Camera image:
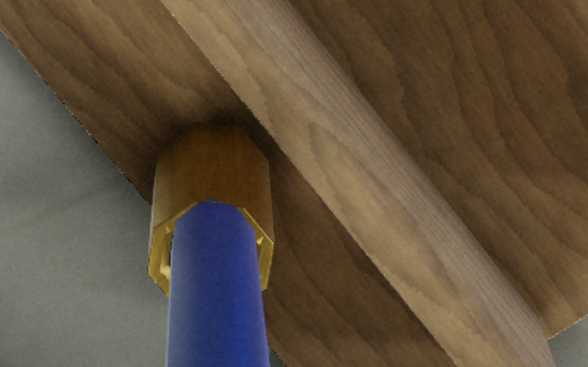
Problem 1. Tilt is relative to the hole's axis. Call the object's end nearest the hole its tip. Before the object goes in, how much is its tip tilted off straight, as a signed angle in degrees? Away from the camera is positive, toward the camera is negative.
+10.1°
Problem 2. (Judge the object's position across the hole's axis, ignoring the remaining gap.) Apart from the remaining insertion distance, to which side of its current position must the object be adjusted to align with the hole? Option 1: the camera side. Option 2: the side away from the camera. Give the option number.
2
